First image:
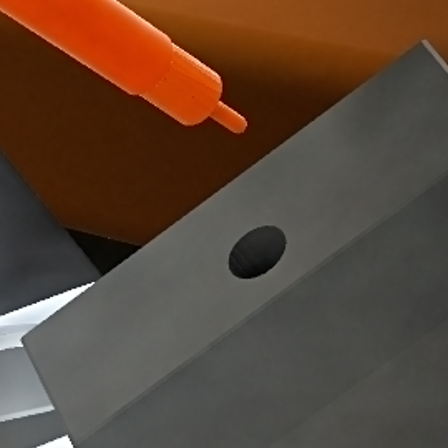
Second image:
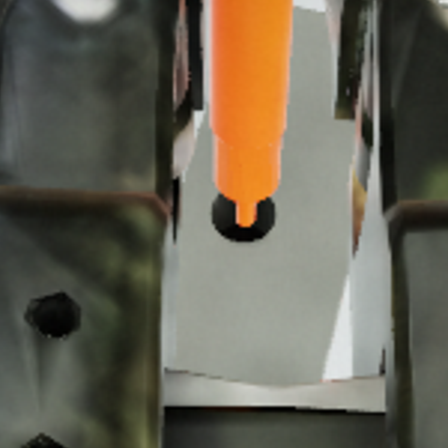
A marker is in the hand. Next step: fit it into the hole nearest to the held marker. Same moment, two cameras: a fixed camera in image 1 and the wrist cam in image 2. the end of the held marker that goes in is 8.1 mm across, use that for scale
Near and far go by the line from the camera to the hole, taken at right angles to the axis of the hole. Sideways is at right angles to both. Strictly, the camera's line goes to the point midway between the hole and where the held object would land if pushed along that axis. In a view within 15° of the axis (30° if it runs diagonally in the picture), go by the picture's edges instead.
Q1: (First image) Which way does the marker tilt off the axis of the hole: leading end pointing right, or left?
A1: right
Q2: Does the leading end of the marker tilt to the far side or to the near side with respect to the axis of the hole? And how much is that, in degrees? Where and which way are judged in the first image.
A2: 3° to the far side
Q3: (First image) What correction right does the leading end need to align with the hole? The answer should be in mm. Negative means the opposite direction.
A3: -9.2
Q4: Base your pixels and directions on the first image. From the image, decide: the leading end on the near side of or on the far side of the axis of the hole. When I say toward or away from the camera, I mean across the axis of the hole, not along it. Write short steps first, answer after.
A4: The first image: leading end at (243, 128), hole at (257, 252)
The second image: leading end at (245, 223), hole at (243, 213)
Let g be the gap along the axis, d the offset away from the first image's camera, and s the offset to the right in the first image
s ≈ 9.2 mm
In the first image it looks 14.4 mm out along the axis: 0.75 g + 0.66 d - 0.01 s = 14.4
In the second image it looks 0.3 mm across the axis (right is positive): 0.99 d - 0.16 s = 0.3
Solving: g = 17.7 mm, d = 1.8 mm
=> far side
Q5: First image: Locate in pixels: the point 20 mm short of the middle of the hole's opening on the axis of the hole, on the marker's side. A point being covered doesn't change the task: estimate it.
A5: (187, 166)
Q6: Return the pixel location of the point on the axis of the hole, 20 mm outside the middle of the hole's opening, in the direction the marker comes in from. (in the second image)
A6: (246, 152)
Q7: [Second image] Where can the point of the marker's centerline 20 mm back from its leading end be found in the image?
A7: (248, 122)
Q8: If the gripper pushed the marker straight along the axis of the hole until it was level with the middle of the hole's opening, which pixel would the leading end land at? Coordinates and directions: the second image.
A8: (243, 273)
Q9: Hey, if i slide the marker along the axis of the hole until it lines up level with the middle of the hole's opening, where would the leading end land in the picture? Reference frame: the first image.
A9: (303, 205)
